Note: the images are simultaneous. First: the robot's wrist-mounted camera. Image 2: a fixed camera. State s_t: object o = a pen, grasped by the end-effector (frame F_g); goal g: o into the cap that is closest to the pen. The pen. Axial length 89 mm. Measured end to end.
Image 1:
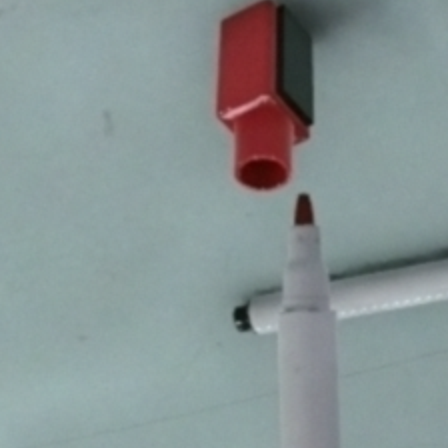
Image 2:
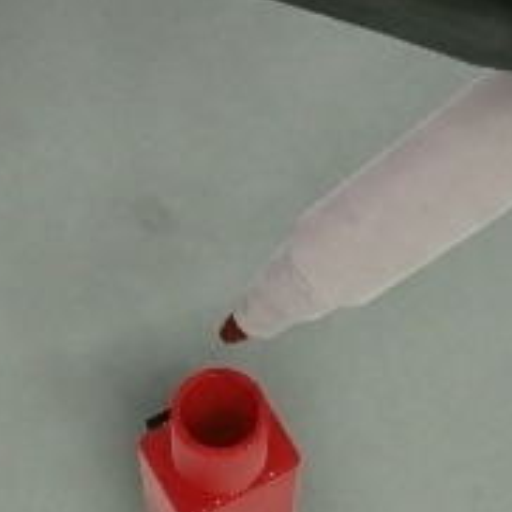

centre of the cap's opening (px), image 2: (219, 411)
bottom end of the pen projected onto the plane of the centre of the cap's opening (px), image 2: (226, 352)
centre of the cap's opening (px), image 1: (263, 174)
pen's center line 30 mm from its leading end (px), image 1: (309, 389)
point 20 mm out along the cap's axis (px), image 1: (262, 281)
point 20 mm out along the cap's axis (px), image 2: (219, 319)
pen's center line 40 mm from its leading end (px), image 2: (502, 138)
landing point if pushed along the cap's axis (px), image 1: (303, 175)
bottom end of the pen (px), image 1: (303, 193)
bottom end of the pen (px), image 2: (226, 336)

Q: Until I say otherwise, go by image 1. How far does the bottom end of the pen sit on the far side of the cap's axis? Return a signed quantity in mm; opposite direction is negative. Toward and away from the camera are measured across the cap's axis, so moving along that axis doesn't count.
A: 0

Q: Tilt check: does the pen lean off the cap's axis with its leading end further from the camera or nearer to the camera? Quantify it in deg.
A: nearer, 30°

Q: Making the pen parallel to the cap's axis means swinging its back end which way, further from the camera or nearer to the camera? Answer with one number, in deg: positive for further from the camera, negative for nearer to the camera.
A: -30

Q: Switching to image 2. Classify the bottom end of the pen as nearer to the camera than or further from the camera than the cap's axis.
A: further

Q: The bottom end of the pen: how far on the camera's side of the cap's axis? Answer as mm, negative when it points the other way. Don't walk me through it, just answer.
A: -6
